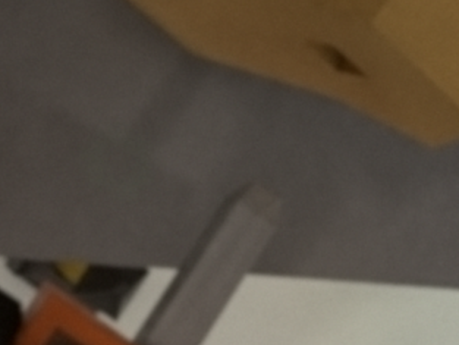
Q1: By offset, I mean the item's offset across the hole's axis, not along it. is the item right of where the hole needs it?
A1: yes
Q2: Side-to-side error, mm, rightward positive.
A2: 1.9 mm
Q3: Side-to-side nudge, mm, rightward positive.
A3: -1.9 mm
